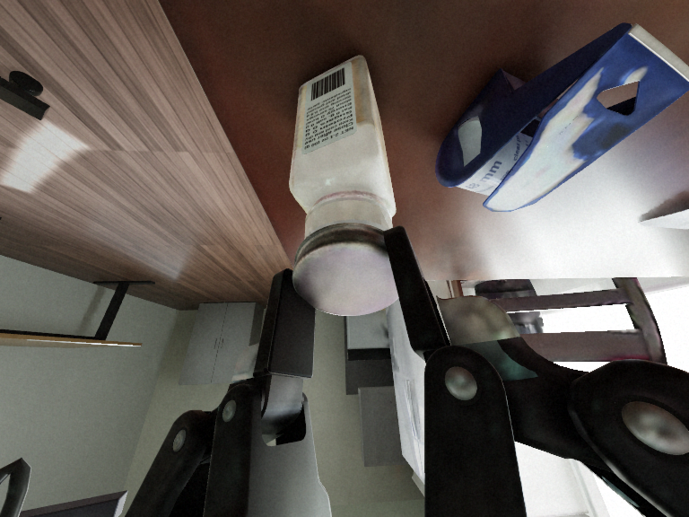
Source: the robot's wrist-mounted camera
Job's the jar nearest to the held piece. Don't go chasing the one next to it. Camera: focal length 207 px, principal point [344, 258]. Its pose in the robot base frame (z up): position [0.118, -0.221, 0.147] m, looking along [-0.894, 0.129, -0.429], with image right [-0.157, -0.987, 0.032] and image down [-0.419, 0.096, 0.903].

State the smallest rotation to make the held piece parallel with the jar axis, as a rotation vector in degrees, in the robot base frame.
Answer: [0, -20, 0]
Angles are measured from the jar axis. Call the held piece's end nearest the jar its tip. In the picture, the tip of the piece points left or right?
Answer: right
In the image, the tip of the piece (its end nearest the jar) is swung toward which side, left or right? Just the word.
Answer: right
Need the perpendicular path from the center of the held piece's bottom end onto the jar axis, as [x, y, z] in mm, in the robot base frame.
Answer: [-0.3, -0.3, 0.0]
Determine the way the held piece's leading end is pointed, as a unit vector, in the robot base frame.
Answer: [-0.35, 0.00, -0.94]
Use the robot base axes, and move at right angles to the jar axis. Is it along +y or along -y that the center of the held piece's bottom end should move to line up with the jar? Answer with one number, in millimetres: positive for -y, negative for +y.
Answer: 0.3
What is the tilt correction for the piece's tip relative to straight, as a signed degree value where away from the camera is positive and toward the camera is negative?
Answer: -20°
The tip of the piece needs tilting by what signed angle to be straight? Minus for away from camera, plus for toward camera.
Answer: +20°
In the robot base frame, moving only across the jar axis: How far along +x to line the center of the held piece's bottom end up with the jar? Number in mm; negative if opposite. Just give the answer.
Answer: -0.3
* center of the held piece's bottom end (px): [349, 266]
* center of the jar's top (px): [349, 246]
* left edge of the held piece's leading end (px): [296, 267]
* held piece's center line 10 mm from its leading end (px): [349, 285]
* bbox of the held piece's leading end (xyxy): [295, 222, 404, 297]
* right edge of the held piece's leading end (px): [404, 265]
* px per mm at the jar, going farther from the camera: 1.1
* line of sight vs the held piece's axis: 47 degrees
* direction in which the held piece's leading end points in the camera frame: [0.03, -0.70, 0.71]
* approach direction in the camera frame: [-0.03, -0.90, 0.43]
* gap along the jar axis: 9.9 mm
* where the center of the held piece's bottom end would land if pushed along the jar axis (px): [348, 245]
